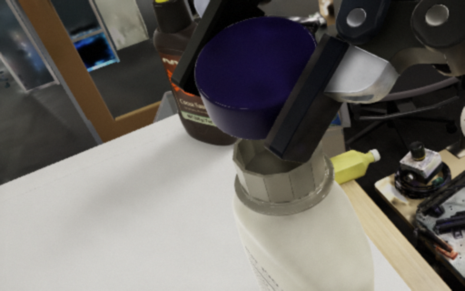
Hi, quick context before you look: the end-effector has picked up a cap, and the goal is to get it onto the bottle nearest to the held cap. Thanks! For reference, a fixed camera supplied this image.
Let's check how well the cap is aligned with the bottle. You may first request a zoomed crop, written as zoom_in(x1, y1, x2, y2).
zoom_in(140, 30, 380, 270)
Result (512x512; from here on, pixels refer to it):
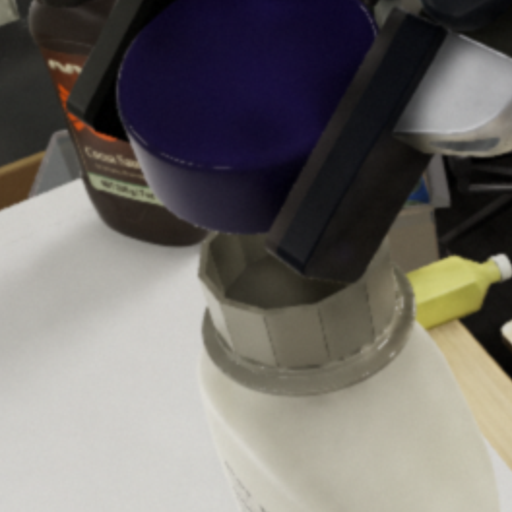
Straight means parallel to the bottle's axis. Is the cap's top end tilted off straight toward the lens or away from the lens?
Toward the lens, 18 degrees.
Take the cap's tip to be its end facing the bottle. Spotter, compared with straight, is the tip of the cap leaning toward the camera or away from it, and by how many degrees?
Away from the camera, 18°
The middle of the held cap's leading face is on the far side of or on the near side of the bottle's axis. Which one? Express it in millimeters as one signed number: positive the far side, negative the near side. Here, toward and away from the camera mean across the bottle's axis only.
0.4
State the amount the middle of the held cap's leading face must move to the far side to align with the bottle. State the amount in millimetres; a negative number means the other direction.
-0.4
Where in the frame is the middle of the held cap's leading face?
[262, 133]
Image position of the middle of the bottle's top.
[291, 246]
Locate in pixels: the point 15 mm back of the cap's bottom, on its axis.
[244, 70]
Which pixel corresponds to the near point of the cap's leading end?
[287, 234]
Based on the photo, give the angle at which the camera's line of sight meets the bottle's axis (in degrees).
51 degrees
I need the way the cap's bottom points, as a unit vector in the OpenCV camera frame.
[0.24, 0.52, 0.82]
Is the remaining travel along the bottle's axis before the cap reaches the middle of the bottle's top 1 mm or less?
No
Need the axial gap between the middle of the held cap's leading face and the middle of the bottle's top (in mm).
24.4 mm
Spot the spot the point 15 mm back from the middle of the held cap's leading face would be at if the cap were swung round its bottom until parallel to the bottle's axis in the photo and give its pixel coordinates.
[242, 51]
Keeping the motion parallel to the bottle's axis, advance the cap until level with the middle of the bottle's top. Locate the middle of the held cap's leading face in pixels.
[289, 245]
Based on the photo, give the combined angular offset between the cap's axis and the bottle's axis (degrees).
18 degrees
